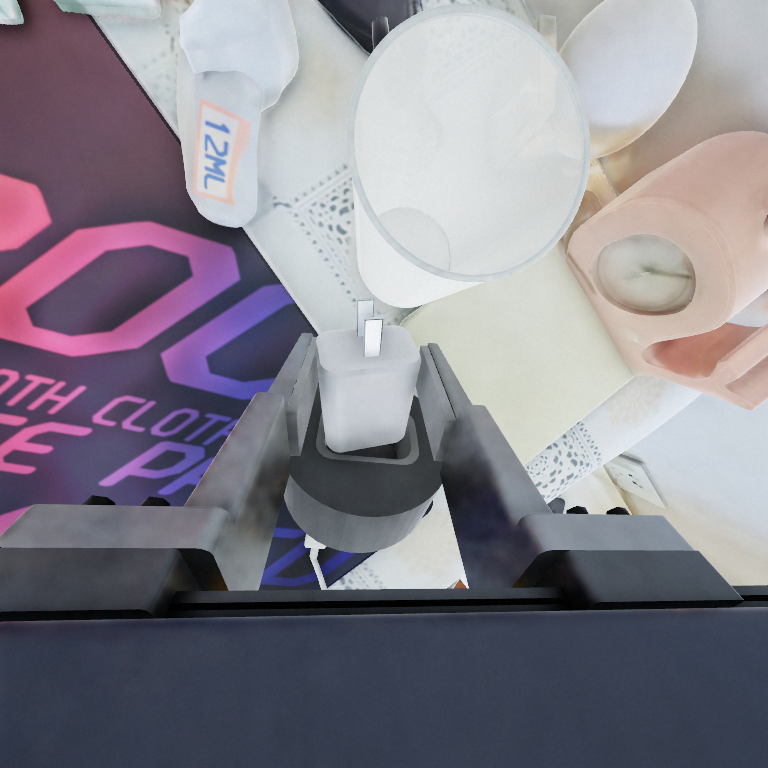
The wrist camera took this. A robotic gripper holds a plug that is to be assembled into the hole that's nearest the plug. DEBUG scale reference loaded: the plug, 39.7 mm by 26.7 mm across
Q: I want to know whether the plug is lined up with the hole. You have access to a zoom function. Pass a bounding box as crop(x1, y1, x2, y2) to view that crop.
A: crop(230, 240, 510, 520)
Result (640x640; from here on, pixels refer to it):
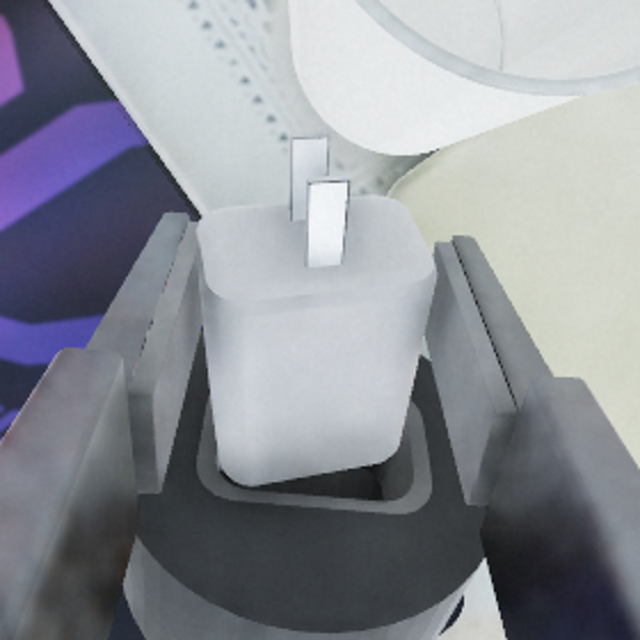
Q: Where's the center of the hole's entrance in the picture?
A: (317, 438)
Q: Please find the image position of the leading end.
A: (305, 430)
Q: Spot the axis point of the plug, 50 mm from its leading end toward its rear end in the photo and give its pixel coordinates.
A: (314, 258)
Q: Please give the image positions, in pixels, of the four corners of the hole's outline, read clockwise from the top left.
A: (228, 379), (404, 399), (418, 504), (211, 487)
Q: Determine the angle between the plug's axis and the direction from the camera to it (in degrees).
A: 36 deg
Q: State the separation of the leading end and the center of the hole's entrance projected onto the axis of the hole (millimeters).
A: 3.1 mm
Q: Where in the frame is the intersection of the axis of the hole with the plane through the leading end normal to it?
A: (320, 429)
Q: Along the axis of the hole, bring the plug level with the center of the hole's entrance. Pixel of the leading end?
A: (303, 438)
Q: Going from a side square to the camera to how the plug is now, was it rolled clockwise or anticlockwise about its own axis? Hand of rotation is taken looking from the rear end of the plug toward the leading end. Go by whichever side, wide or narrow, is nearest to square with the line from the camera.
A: Anticlockwise
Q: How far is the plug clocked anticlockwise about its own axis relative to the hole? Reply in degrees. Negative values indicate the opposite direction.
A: 13
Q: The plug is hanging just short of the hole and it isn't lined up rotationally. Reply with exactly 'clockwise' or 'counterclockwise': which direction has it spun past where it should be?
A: counterclockwise
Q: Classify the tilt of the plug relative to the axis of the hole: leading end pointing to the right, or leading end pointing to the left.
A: Right
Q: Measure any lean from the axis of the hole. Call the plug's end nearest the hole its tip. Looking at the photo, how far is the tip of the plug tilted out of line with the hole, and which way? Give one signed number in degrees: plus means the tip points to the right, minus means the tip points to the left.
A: 5°
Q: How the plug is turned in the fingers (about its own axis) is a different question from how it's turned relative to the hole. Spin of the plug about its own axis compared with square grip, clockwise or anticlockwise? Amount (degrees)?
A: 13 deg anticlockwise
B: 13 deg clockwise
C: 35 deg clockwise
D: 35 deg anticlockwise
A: A
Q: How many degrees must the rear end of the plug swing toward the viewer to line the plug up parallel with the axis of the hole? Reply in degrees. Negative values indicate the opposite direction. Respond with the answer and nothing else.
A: -6
